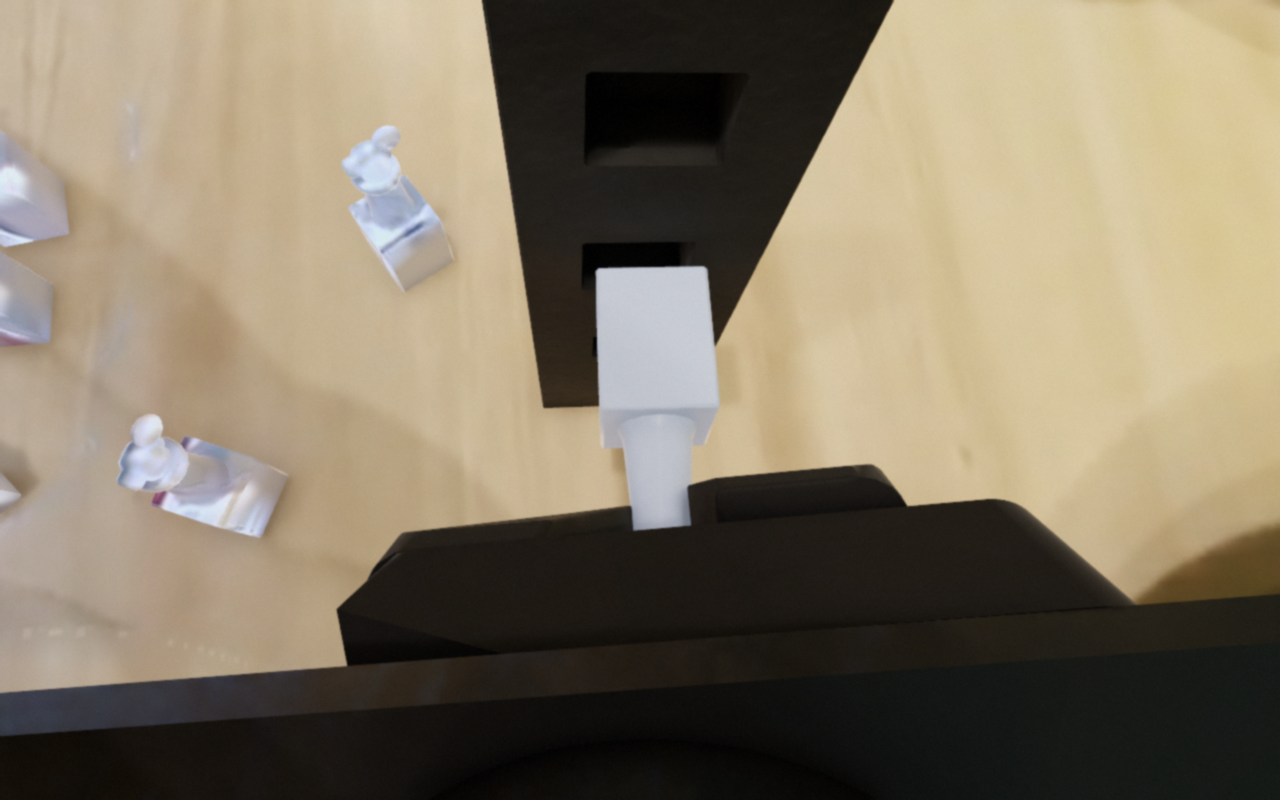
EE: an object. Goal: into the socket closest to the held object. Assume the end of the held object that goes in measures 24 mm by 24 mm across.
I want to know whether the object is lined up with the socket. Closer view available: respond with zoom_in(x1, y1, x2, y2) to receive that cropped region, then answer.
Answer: zoom_in(440, 200, 870, 630)
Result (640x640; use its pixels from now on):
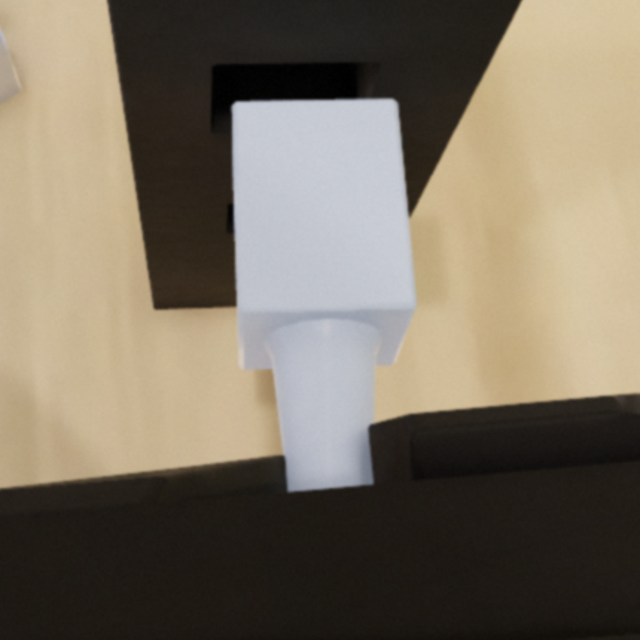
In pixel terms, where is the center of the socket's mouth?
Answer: (291, 100)
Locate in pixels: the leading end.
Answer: (310, 140)
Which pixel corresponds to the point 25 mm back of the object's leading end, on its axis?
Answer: (319, 289)
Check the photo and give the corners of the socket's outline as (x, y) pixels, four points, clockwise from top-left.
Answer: (211, 64), (381, 62), (359, 131), (210, 134)
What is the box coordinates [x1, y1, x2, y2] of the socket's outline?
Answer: [210, 62, 381, 134]
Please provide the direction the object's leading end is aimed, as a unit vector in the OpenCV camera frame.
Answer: [-0.05, -0.92, 0.39]
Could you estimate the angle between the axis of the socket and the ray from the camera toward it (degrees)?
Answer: 65
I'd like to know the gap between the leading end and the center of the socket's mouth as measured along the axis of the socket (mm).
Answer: 7.7
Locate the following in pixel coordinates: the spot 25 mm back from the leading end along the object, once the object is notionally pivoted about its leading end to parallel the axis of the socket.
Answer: (320, 296)
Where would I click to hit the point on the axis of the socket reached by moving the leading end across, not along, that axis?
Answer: (293, 145)
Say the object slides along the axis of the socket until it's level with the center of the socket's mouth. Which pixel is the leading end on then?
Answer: (307, 94)
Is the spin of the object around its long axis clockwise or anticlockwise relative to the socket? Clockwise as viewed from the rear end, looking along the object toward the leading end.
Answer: Anticlockwise
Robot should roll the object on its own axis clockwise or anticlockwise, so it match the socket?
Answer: clockwise
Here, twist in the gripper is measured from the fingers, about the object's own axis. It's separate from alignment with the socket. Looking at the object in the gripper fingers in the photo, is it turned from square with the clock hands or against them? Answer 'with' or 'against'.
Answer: with
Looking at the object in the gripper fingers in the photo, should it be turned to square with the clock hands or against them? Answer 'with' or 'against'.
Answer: against
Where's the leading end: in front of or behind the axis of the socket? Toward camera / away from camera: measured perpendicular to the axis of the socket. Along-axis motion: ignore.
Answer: In front
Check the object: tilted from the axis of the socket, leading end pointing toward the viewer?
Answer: No
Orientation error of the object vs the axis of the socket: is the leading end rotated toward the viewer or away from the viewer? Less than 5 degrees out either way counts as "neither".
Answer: Away
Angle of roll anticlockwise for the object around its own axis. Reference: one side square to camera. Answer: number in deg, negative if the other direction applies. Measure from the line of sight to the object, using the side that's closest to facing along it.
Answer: -5
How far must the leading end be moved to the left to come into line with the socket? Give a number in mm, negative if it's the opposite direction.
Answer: 2.7
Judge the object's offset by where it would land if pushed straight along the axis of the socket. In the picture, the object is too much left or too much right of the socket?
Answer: Too much right
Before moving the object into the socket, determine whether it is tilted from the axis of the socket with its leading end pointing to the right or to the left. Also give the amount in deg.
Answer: 0 degrees
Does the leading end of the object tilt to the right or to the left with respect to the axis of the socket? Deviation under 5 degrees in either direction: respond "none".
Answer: none
